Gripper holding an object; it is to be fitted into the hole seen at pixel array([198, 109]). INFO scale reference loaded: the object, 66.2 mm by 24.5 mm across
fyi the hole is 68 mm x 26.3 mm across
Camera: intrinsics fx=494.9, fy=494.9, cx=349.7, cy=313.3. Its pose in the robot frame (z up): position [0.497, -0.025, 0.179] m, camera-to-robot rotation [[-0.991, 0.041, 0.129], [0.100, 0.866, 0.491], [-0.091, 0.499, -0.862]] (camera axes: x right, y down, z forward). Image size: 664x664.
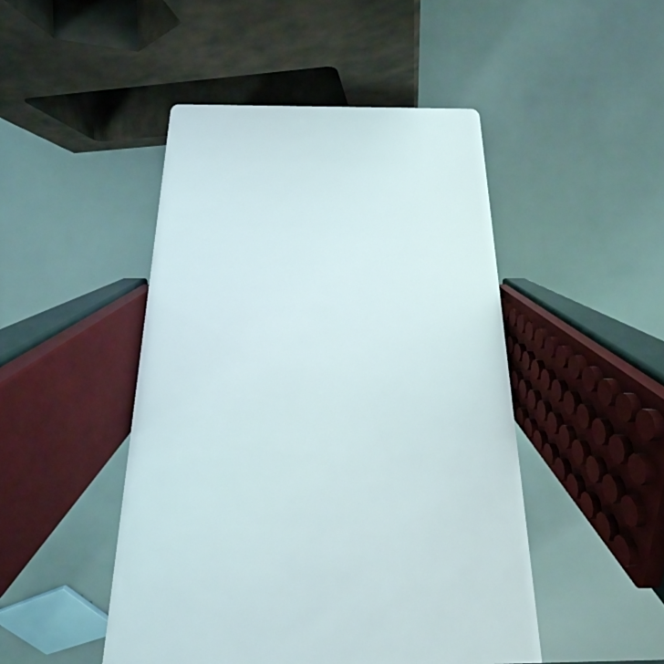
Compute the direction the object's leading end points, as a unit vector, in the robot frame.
[0.01, -0.67, -0.74]

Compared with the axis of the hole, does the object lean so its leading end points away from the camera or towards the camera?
away

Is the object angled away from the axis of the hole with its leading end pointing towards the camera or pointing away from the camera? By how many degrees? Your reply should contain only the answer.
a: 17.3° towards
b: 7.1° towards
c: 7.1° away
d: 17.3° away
d

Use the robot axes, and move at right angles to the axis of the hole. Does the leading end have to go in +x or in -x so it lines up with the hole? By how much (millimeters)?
28.5 mm +x

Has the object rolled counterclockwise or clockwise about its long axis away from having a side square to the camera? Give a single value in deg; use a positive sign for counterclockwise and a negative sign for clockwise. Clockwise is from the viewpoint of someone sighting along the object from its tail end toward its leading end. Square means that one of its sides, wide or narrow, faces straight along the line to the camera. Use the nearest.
0.5

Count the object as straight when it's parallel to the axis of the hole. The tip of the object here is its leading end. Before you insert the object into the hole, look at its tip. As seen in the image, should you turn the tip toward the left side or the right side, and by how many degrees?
The left side, 4.2 degrees

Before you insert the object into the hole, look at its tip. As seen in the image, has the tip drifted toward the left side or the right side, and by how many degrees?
The right side, 4.2 degrees

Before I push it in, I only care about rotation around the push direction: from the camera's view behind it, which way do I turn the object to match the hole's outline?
Counterclockwise

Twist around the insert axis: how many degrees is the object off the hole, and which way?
9.8°, clockwise
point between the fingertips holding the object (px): [327, 326]
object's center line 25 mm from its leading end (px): [327, 235]
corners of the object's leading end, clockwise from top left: [169, 100], [480, 105], [453, 171], [198, 168]
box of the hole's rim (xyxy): [19, 65, 352, 142]
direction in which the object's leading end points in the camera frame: [-0.01, -0.95, 0.31]
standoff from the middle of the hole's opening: 7.0 mm
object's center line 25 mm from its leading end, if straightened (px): [331, 245]
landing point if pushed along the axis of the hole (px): [326, 110]
